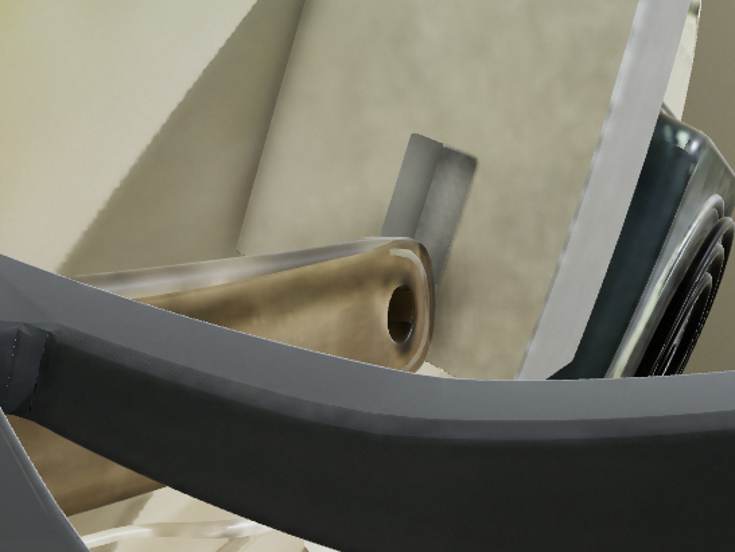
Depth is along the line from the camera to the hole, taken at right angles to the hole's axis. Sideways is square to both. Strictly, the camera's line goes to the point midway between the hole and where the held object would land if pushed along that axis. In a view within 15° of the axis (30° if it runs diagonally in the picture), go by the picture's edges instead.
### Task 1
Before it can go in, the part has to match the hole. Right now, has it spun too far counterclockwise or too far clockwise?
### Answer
counterclockwise

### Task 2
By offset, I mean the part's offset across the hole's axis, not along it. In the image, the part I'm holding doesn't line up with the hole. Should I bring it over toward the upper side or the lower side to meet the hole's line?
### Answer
upper

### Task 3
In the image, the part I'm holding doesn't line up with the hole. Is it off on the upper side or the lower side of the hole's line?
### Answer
lower

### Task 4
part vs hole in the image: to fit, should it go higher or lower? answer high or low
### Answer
high

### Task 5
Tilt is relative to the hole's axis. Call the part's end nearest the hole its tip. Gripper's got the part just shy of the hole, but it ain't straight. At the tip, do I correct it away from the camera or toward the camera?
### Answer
Toward

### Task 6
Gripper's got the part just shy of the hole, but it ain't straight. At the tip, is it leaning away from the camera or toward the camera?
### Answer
Away
